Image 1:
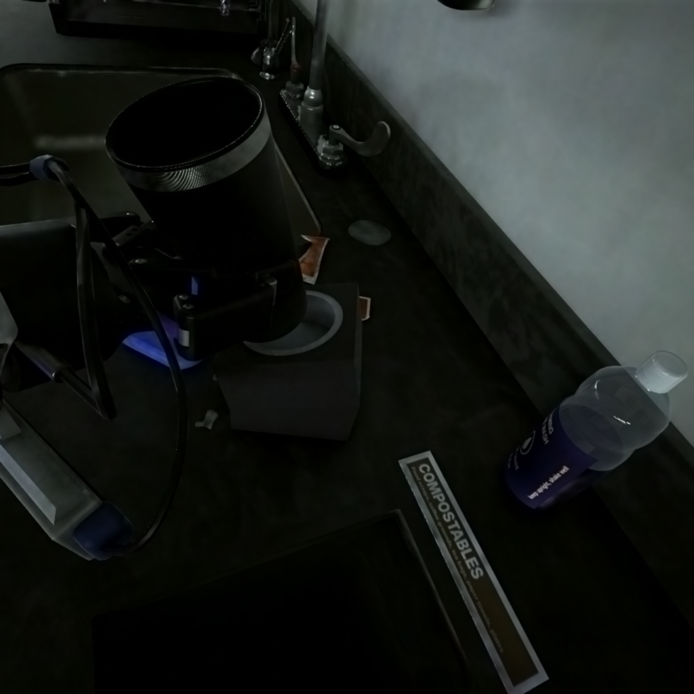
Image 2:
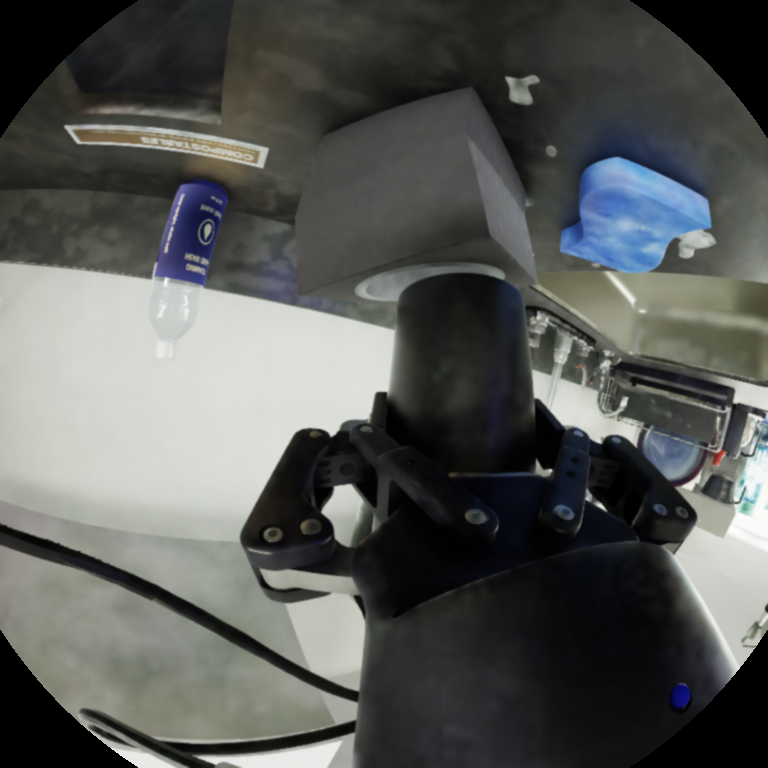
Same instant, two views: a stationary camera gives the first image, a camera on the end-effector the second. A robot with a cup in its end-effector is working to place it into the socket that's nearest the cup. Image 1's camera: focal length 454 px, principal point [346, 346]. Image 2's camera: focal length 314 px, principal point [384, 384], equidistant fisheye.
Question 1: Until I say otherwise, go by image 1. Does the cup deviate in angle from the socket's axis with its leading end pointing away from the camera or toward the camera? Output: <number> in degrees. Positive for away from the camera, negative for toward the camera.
14
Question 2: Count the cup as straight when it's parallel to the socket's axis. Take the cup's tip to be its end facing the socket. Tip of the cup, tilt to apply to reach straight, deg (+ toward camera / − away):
14°
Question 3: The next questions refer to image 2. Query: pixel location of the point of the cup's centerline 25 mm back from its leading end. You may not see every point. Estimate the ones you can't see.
[461, 343]
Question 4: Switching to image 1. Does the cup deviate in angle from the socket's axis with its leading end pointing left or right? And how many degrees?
5 degrees right
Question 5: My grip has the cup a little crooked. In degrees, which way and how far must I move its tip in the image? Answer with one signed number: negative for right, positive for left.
5°
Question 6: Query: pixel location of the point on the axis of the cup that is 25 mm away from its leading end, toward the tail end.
[258, 290]
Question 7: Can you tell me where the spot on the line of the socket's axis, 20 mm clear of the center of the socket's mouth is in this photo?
[286, 300]
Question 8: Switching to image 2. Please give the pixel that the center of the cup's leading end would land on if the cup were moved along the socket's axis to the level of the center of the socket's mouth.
[458, 279]
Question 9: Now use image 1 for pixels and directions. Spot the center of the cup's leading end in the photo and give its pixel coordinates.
[267, 309]
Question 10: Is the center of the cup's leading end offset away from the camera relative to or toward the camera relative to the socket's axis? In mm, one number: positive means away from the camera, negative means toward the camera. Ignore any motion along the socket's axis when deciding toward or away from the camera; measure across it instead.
5.7
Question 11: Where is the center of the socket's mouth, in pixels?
[291, 320]
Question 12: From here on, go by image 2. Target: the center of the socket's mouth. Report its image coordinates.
[430, 285]
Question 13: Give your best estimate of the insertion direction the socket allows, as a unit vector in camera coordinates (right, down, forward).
[-0.10, -0.99, -0.07]
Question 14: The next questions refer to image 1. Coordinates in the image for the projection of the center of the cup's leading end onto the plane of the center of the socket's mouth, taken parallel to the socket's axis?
[270, 321]
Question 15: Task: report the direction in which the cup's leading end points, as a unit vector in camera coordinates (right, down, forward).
[0.12, 0.55, 0.82]
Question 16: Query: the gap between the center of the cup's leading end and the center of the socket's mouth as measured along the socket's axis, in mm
11.8
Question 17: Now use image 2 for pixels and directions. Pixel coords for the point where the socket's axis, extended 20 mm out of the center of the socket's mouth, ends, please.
[434, 319]
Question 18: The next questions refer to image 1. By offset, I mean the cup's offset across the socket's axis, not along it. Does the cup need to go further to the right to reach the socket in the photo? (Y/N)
Y
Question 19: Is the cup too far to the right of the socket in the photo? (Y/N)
N
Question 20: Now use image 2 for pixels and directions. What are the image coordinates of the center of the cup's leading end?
[460, 300]
